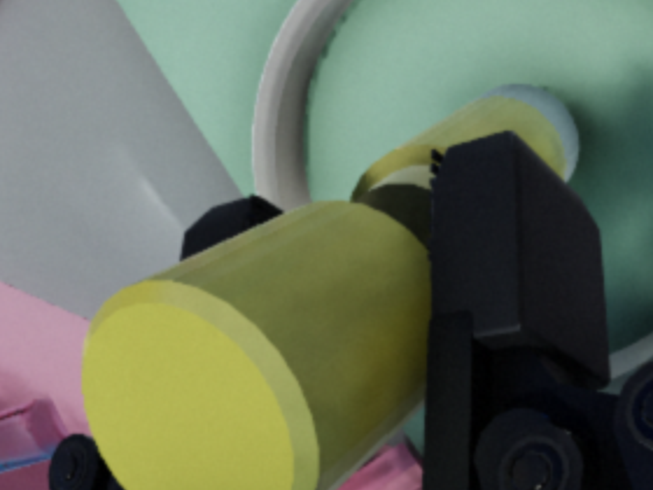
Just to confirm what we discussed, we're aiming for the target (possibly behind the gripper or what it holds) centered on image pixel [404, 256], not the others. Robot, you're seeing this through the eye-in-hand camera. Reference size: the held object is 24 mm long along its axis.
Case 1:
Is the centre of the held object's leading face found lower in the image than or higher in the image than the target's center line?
higher
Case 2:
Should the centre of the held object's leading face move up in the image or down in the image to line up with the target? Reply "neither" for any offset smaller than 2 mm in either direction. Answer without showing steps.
neither
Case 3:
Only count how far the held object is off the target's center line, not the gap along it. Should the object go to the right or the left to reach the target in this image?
The left
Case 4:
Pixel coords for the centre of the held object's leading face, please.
(347, 314)
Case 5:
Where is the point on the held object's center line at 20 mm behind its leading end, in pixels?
(213, 406)
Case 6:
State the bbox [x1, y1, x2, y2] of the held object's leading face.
[249, 200, 456, 421]
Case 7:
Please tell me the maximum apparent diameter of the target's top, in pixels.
150 px
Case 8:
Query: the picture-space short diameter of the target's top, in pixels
135 px
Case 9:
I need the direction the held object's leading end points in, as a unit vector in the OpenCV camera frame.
[0.45, -0.20, 0.87]
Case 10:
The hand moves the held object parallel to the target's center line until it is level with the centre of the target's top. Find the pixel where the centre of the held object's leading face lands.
(418, 244)
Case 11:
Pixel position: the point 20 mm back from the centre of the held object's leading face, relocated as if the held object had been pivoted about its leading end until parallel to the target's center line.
(249, 410)
